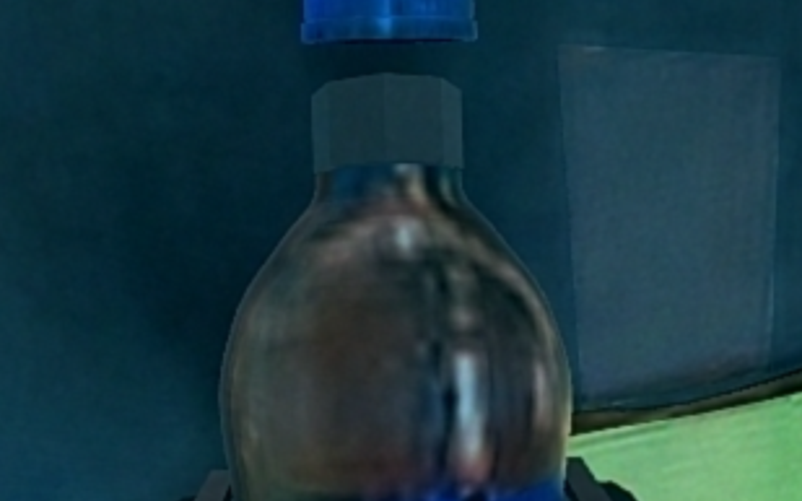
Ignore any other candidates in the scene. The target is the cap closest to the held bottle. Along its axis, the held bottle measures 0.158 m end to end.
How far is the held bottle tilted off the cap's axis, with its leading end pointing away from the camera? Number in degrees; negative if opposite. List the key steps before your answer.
If it were straight, the held bottle would be seen about 92° from end-on
It's seen about 76° from end-on
Its tail end leans 92 - 76 = 16° closer to the camera, so its leading end points farther from the camera
So: 16
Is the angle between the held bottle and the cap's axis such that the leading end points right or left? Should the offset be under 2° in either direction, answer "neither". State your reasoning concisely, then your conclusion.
Leading end at [385, 93]
50 mm back along its center line: [395, 380]
If it were straight, that would be at [390, 362]
The difference has a component of 4.5 px right
At about 5.48 px/mm, that's 4.5 / 5.48 = 0.8 mm
Its tail end leans asin(0.8 / 50) = 1° that way, so its leading end points left
So: neither
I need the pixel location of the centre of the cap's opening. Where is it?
[388, 40]
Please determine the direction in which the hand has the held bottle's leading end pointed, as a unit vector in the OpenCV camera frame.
[-0.03, -1.00, 0.00]
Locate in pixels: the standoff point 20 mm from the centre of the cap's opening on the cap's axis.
[390, 153]
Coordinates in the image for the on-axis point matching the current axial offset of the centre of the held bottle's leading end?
[389, 92]
